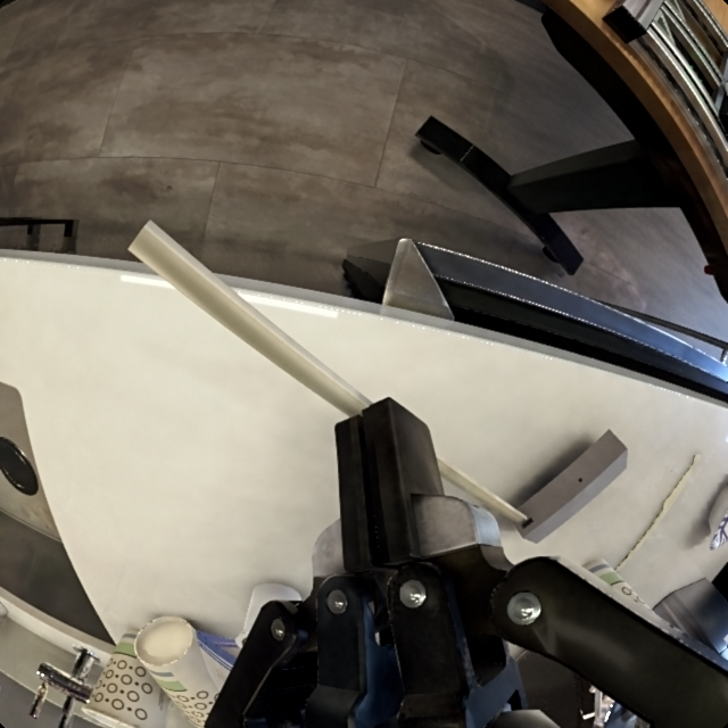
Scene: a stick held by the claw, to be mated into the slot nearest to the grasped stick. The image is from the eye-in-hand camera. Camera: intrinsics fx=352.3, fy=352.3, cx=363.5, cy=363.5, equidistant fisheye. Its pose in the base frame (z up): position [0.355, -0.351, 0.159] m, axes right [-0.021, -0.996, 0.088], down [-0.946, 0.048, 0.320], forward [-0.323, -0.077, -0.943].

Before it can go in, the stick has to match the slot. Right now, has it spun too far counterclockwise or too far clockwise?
clockwise
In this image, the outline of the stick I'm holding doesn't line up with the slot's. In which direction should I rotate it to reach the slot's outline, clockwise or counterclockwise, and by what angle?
Counterclockwise, 21°.
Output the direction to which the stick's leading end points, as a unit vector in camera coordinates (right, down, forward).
[0.60, 0.52, 0.61]
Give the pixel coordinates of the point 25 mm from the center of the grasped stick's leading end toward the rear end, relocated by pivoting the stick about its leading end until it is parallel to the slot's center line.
(510, 512)
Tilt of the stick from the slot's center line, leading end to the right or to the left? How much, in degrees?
1 degree left
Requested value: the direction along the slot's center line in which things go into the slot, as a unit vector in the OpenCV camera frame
[0.61, 0.51, 0.61]
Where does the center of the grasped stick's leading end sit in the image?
(521, 519)
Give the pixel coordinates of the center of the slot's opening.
(527, 523)
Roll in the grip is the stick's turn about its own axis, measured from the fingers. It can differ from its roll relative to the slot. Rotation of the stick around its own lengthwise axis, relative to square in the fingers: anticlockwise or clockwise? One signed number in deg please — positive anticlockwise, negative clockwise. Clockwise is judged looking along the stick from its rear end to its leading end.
-2
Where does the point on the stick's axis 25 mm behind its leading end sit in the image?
(511, 512)
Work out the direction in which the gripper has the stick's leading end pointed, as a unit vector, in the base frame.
[-0.70, -0.62, -0.36]
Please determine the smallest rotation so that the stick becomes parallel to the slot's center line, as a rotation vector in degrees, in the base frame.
[0, 0, 1]
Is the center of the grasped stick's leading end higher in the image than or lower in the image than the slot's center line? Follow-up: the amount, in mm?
3 mm higher
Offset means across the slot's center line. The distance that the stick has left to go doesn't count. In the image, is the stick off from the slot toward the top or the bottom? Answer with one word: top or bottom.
top
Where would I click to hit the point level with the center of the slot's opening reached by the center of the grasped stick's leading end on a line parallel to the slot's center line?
(522, 519)
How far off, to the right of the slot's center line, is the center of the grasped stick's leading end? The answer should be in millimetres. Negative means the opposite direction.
-3
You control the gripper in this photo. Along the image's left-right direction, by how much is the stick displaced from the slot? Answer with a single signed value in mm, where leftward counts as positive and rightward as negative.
+3 mm
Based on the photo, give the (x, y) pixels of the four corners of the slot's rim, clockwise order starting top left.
(520, 525), (531, 517), (533, 521), (523, 529)
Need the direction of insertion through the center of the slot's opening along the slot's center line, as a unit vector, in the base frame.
[-0.69, -0.63, -0.36]
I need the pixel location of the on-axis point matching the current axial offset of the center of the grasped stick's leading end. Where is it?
(526, 522)
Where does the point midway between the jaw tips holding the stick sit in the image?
(385, 422)
